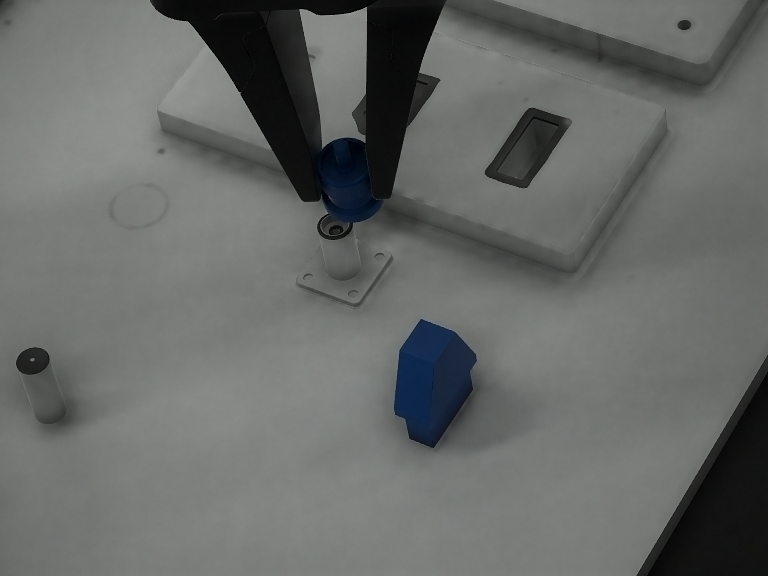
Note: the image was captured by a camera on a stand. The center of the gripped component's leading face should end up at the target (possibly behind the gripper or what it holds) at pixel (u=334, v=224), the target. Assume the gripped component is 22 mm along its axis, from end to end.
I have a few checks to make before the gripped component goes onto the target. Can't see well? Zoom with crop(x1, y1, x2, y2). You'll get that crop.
crop(260, 80, 460, 280)
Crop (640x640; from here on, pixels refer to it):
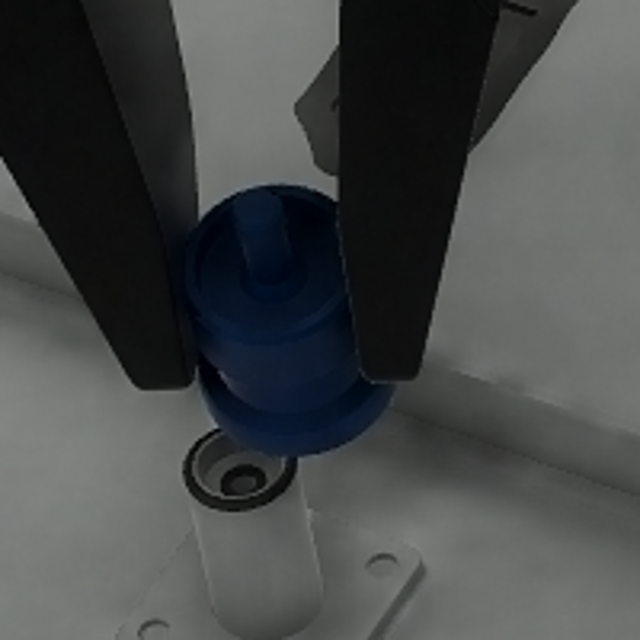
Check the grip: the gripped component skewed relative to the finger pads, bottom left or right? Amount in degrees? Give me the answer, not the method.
0°
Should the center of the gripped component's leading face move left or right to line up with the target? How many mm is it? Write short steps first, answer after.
Bottom at [301, 374], target at [239, 462]
Gap along the axis ≈ 10.1 mm
Pushed straight on, it lands at [319, 465]
Its miss has a component of 78.4 px right
Scale that way ≈ 13.8 px/mm
Offset = 78.4 / 13.8 = 5.7 mm
=> 5.7 mm left
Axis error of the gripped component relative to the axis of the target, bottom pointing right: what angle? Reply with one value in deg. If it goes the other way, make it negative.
+2
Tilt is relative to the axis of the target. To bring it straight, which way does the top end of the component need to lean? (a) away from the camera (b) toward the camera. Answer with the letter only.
a
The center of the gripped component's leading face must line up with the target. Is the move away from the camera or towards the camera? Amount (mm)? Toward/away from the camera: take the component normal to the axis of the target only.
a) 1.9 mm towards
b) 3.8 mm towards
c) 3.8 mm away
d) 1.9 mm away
d
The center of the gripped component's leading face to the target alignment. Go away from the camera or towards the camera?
Away
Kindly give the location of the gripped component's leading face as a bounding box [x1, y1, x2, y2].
[202, 288, 400, 461]
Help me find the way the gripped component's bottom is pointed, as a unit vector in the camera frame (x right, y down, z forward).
[0.14, 0.49, 0.86]
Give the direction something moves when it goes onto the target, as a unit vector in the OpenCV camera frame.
[0.13, 0.63, 0.76]
